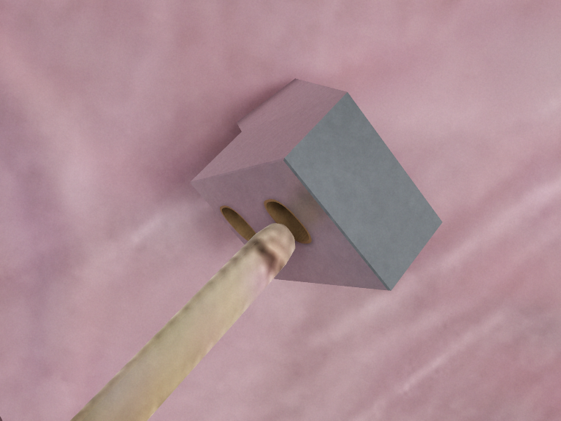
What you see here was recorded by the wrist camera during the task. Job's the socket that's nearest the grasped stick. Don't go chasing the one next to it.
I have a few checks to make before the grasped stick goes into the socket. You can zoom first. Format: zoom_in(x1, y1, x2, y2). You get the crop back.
zoom_in(170, 190, 340, 360)
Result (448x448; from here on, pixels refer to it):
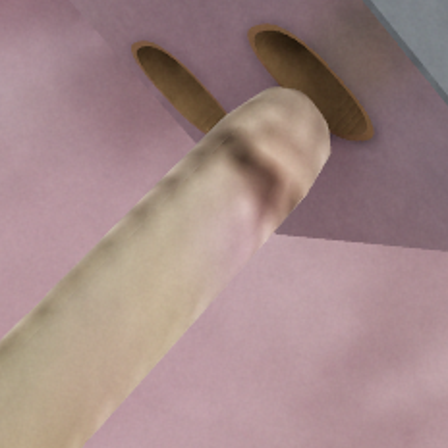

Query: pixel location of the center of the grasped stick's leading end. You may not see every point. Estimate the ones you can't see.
(304, 114)

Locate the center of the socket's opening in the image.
(310, 83)

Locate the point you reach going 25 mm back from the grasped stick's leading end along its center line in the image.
(192, 233)

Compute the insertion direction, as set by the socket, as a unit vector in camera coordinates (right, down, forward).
[0.62, -0.68, 0.39]

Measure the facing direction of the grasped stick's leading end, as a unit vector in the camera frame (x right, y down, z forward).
[0.56, -0.57, 0.61]

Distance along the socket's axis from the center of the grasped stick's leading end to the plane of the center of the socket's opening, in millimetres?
2.4 mm

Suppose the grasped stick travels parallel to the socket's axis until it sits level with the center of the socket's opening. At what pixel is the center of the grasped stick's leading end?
(316, 101)

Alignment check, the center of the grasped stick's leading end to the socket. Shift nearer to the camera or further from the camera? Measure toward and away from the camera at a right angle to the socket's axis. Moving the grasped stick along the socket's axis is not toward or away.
Nearer

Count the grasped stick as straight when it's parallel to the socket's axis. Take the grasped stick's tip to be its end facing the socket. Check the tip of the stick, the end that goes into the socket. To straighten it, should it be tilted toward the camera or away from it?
Toward the camera

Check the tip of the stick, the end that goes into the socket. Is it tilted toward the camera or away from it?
Away from it
